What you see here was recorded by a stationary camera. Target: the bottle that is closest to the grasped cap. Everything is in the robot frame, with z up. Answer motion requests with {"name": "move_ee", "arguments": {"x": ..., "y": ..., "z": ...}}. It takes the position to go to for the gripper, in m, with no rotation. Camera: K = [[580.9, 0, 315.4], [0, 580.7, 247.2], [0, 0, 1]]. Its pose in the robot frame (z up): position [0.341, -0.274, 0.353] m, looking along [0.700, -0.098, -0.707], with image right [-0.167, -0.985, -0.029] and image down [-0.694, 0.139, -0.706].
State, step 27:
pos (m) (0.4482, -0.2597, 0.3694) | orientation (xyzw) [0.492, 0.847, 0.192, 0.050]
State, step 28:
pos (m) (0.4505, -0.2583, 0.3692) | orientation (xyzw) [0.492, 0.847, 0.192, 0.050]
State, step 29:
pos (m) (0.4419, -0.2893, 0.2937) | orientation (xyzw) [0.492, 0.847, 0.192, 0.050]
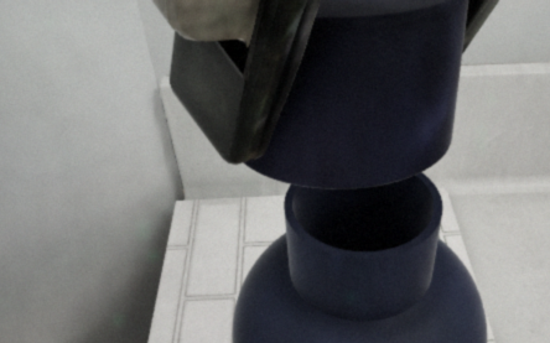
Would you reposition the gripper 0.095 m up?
{"name": "move_ee", "arguments": {"x": 0.4419, "y": -0.2893, "z": 0.3887}}
